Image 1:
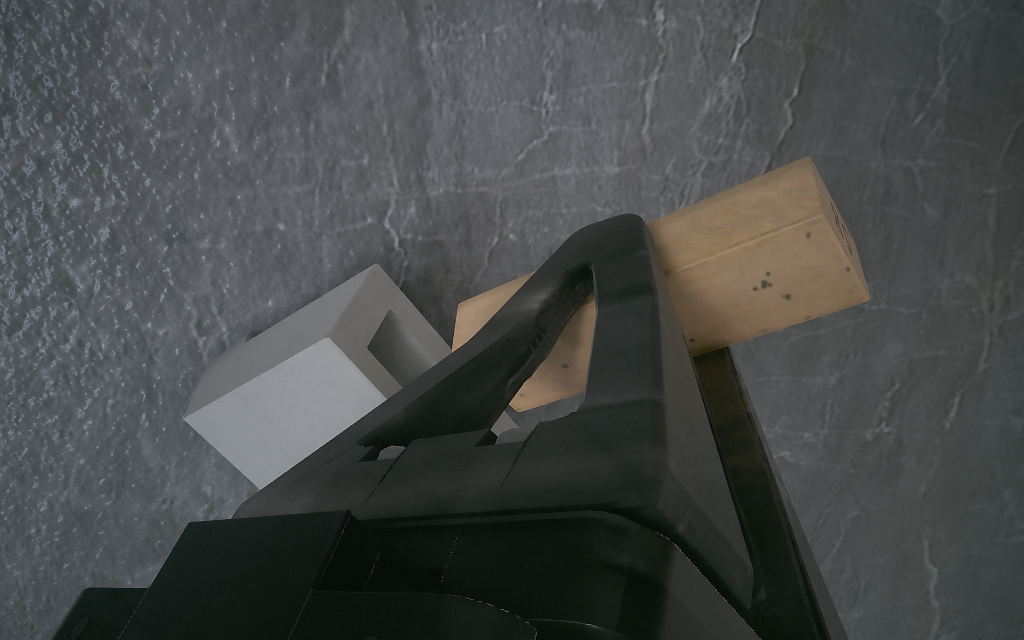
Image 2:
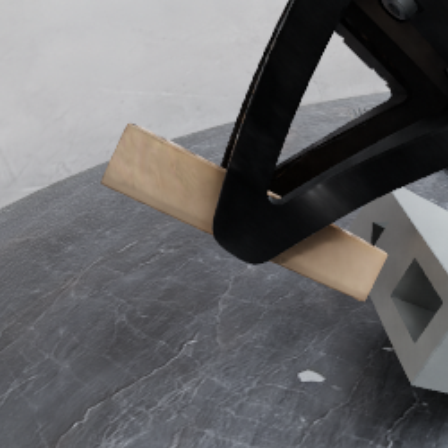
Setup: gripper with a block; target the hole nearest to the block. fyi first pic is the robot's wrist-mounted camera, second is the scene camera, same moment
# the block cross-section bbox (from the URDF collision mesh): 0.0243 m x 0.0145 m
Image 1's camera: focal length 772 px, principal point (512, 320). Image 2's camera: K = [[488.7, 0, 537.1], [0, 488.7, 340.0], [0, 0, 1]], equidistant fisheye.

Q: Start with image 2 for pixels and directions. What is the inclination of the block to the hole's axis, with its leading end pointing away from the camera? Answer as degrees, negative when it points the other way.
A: -2.2
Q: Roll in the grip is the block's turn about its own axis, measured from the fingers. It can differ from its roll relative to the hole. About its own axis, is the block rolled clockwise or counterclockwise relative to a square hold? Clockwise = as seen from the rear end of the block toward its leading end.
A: Counterclockwise
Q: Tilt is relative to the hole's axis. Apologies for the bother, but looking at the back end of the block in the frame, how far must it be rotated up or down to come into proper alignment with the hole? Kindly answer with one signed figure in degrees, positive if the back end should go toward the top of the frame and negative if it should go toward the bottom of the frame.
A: -4.0°
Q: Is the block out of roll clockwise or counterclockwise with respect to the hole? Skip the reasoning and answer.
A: Counterclockwise
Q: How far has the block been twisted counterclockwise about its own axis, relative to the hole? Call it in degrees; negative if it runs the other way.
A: 17.4
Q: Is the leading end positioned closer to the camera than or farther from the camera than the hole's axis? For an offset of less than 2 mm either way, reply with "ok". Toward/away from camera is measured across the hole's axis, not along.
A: Farther
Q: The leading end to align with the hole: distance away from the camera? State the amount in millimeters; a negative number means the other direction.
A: -5.0
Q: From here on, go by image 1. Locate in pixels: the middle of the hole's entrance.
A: (414, 367)
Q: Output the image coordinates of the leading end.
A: (488, 359)
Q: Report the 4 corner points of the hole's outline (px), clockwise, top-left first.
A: (389, 308), (456, 384), (439, 427), (366, 348)
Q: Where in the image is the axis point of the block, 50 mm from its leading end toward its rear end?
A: (703, 279)
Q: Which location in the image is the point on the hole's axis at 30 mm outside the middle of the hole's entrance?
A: (519, 315)
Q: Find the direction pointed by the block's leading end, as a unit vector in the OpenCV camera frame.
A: [-0.81, 0.32, 0.49]
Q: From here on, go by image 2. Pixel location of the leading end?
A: (362, 268)
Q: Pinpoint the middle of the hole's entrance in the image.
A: (414, 298)
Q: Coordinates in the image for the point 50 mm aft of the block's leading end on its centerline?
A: (204, 192)
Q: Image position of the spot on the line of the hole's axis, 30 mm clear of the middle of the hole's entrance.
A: (327, 266)
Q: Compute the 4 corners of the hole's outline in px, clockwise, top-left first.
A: (415, 257), (443, 302), (414, 344), (389, 295)
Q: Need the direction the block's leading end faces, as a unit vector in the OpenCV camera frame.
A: [0.62, 0.31, 0.72]
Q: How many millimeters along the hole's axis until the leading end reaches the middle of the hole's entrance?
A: 17.4 mm
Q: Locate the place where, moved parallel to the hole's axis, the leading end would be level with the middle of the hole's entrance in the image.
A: (409, 286)
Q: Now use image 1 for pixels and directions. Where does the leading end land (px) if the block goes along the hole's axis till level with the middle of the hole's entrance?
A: (429, 387)
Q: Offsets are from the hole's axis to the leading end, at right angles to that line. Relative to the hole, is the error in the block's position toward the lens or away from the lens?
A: Away from the lens
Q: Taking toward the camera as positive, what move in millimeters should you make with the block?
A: 1.9 mm
